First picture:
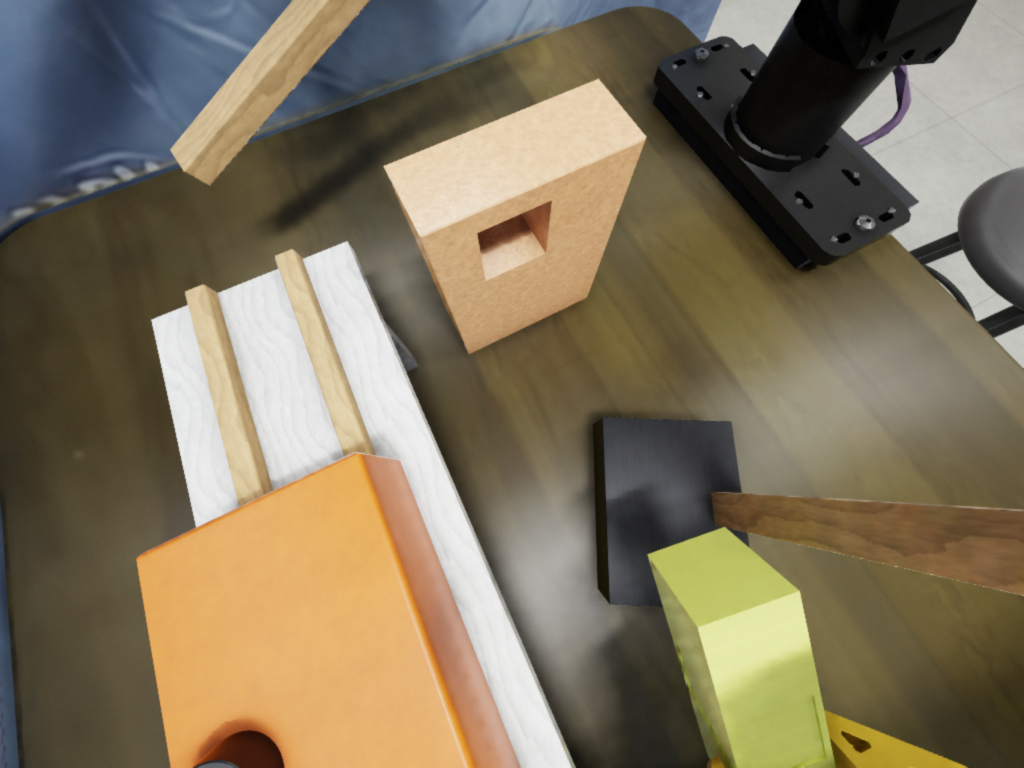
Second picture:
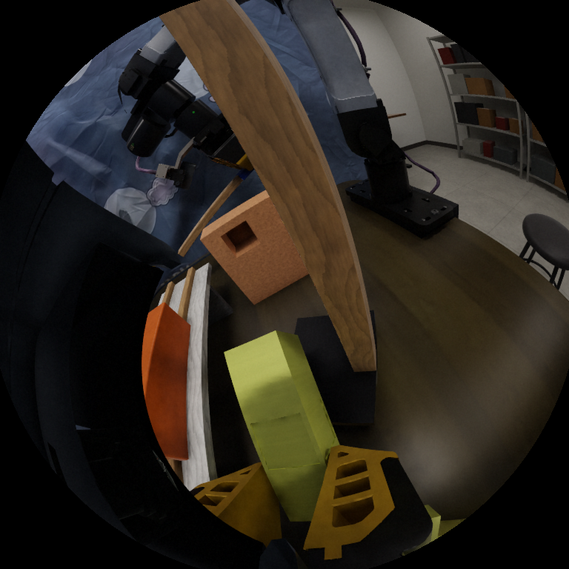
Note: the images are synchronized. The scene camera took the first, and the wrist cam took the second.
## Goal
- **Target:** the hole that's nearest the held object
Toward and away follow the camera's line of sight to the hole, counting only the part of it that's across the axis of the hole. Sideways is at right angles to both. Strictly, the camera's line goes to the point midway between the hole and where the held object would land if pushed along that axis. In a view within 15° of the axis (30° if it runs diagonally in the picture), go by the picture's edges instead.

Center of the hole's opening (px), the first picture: [515, 244]
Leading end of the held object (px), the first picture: [713, 570]
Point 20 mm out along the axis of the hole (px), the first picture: [538, 281]
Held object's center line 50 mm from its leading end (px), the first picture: [744, 689]
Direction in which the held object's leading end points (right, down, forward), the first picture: [-0.32, -0.93, -0.18]
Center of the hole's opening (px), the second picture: [240, 239]
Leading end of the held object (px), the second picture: [263, 343]
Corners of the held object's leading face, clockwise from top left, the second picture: [223, 352], [275, 330], [297, 335], [254, 352]
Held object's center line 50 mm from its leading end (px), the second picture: [295, 433]
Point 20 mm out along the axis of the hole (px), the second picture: [242, 247]
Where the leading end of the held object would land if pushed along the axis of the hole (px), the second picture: [240, 240]
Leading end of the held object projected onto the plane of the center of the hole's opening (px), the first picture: [515, 244]

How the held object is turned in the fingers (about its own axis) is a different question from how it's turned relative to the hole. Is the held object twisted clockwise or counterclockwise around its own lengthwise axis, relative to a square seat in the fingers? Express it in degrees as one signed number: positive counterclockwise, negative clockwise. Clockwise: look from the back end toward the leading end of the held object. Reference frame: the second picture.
6

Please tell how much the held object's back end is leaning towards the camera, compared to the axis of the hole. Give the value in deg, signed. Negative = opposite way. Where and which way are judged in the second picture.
-26

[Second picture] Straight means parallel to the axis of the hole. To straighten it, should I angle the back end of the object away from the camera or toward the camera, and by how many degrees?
Toward the camera, 26 degrees

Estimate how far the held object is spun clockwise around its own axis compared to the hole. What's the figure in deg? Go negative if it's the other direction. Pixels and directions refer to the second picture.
-5

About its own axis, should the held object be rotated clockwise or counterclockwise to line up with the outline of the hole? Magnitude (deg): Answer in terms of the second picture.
Clockwise, 5°

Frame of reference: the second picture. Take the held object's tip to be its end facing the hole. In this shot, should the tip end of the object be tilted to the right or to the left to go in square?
It should be tilted to the right.

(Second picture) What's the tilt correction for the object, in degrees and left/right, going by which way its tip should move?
4° right
